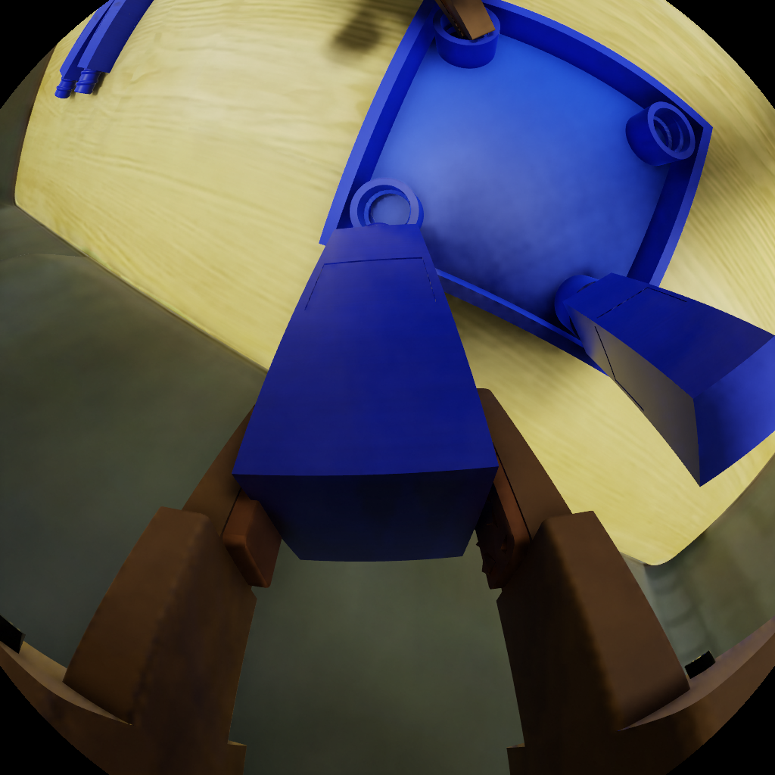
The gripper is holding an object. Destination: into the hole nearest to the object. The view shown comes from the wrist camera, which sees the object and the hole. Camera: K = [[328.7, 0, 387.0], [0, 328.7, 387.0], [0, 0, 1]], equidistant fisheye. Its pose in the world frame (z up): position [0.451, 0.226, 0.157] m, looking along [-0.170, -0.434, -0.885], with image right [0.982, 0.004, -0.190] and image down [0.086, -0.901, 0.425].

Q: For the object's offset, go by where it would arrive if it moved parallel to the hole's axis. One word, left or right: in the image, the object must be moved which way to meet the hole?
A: right
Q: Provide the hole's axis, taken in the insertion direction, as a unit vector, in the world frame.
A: [0.00, 0.00, -1.00]
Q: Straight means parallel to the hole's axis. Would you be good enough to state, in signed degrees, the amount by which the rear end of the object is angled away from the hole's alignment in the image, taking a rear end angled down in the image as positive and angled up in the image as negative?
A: +16.4°
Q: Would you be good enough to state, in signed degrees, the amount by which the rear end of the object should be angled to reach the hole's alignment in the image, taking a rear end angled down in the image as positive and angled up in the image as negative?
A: -16.4°
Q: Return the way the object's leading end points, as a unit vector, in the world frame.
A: [-0.20, 0.28, -0.94]
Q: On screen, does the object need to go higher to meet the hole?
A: Yes
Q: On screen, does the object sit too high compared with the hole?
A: No
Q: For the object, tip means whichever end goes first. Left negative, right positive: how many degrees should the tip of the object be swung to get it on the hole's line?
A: 11.2°
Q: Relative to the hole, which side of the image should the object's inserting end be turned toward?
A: Right
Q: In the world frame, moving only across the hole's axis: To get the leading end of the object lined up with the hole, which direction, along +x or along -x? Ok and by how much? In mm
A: +x, 1.0 mm
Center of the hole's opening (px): [383, 210]
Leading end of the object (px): [378, 243]
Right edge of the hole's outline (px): [411, 210]
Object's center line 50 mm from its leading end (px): [377, 291]
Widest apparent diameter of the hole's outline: 54 px
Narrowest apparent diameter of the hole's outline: 52 px
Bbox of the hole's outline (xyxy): [357, 184, 410, 236]
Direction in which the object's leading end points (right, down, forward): [-0.01, -0.67, 0.74]
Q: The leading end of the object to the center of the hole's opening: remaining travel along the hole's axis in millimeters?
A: Unclear from nearly end-on: roughly 0 to 8 mm. A side view would settle it.
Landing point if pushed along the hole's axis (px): [381, 243]
